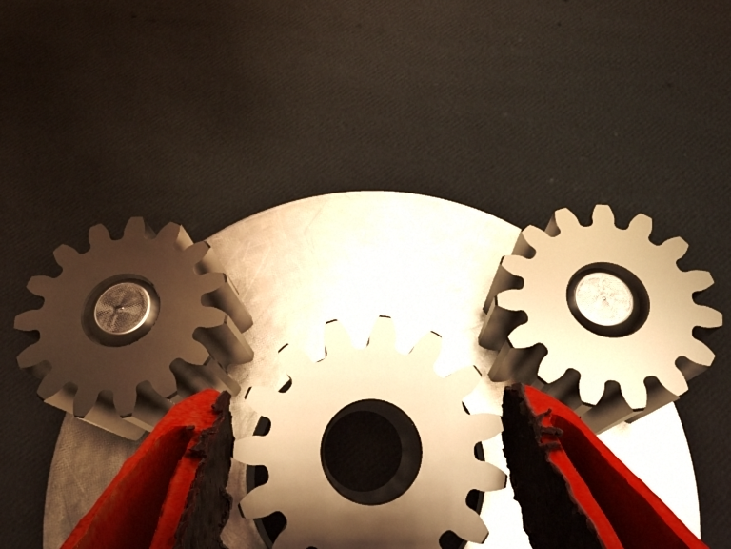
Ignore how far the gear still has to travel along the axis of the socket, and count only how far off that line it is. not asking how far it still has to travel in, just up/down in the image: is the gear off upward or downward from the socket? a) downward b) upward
b

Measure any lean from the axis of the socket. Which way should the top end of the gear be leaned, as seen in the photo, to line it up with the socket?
Left

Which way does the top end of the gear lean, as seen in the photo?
Right

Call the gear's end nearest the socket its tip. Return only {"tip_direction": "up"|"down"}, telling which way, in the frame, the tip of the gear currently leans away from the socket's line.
{"tip_direction": "up"}

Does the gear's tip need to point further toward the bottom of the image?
Yes
